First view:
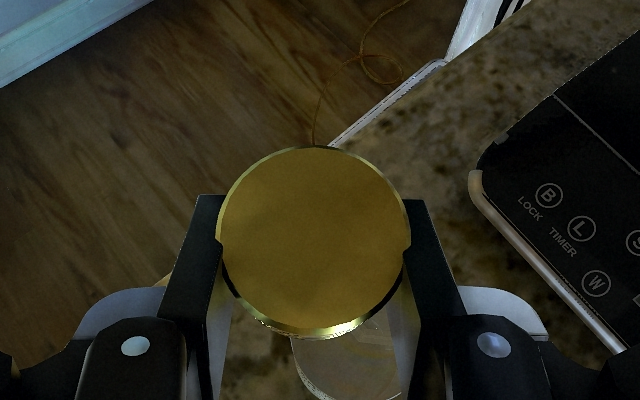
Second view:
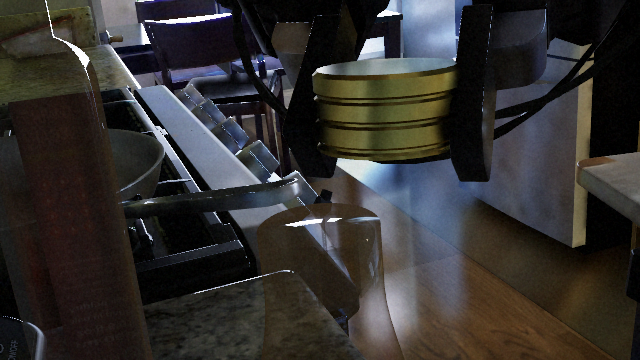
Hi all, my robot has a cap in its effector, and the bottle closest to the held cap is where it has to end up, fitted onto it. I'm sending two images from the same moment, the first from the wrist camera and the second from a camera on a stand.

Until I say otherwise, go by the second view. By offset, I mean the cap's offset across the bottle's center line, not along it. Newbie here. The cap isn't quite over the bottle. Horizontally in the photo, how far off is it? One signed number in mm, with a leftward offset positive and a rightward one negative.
-19.0 mm

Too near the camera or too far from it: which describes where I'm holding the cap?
Too near the camera.

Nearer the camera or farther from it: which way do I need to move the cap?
Farther from it.

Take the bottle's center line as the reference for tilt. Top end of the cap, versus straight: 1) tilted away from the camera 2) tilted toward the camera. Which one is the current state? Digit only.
1
